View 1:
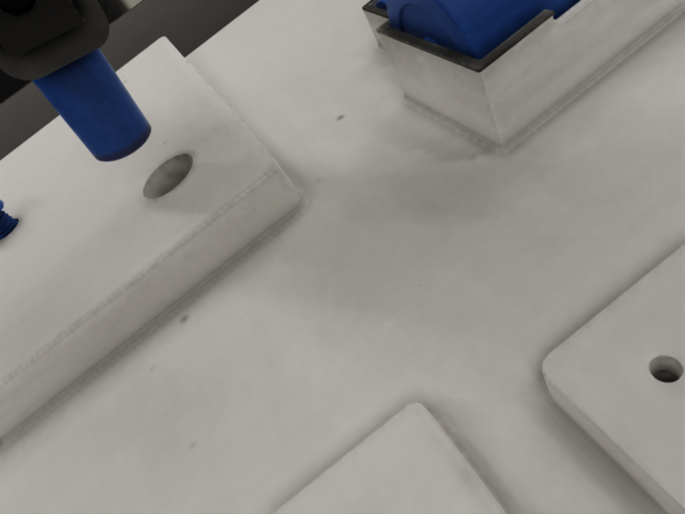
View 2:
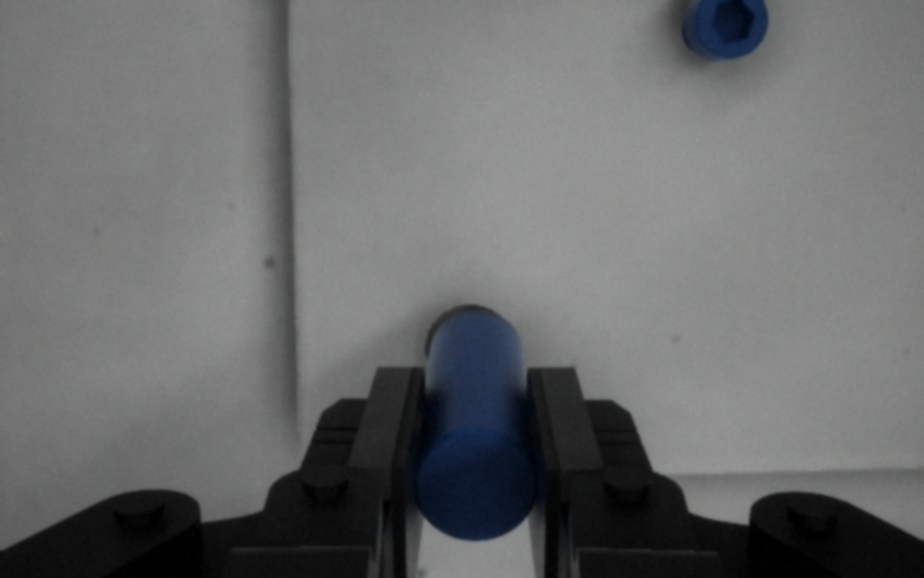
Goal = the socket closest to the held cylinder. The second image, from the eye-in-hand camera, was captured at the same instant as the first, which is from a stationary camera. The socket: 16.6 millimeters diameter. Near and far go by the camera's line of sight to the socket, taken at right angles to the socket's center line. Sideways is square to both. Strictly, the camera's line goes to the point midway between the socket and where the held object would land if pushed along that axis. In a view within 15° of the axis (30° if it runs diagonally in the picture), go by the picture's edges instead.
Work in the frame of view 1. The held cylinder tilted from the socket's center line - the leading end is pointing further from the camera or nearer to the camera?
Further
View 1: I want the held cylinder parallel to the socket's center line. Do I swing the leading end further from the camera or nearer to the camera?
Nearer
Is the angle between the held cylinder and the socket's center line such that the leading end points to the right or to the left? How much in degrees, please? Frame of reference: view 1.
Left, 8.4°
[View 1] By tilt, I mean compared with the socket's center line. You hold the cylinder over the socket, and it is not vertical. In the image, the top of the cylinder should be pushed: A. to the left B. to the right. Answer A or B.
A
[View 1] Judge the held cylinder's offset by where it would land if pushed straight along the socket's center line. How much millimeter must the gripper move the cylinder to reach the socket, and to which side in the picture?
1.9 mm to the right
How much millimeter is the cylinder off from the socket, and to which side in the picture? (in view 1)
1.9 mm to the left
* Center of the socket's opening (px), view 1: (167, 175)
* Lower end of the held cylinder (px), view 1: (123, 142)
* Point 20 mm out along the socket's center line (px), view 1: (112, 119)
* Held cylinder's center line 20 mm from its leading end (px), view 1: (71, 71)
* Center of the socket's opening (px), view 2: (470, 349)
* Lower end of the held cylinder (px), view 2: (476, 353)
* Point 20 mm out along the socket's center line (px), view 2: (480, 371)
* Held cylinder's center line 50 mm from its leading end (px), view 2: (475, 486)
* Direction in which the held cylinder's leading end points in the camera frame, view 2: [0.01, -0.28, 0.96]
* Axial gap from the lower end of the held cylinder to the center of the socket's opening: 14.1 mm
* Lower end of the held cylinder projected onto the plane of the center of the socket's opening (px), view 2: (469, 339)
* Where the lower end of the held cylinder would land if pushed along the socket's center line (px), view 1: (161, 180)
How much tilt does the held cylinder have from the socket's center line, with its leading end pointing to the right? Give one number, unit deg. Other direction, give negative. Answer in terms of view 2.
5.3
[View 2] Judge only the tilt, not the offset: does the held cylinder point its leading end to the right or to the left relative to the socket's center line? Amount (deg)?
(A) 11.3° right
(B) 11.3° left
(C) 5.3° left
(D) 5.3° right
D
